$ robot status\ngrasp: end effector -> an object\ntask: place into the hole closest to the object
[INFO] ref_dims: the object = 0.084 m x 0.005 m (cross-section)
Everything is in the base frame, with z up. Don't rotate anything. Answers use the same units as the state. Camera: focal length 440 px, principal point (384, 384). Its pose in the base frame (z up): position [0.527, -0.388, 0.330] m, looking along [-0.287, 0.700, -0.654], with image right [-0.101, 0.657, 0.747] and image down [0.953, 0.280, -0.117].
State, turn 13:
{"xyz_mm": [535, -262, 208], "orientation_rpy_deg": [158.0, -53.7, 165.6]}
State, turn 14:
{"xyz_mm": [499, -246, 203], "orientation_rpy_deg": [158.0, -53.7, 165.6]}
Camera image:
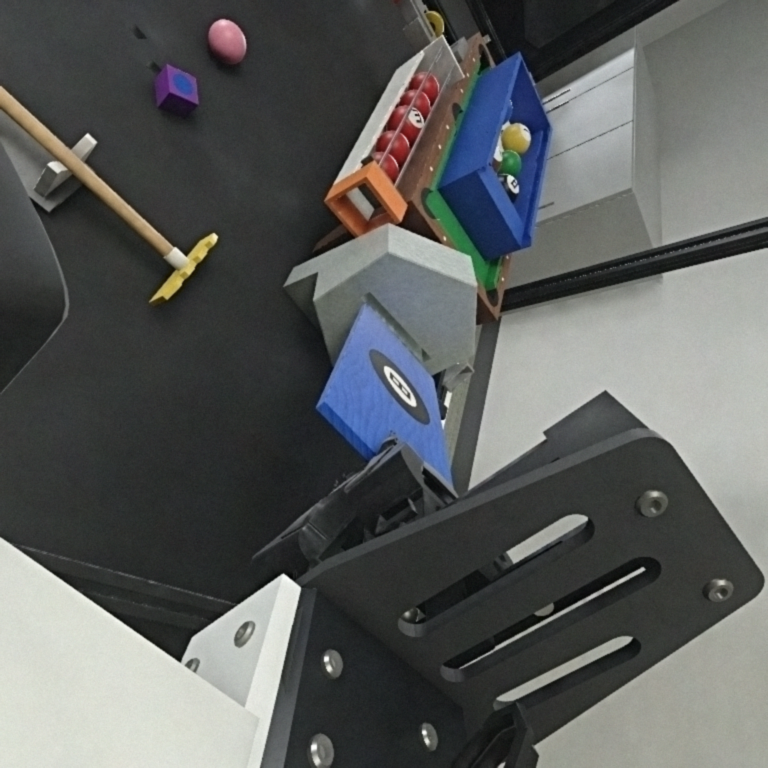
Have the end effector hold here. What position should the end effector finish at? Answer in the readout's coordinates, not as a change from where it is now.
[499, -246, 203]
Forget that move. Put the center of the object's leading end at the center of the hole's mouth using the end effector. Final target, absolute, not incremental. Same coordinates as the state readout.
[484, -242, 197]
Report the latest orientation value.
[158.0, -53.7, 165.6]
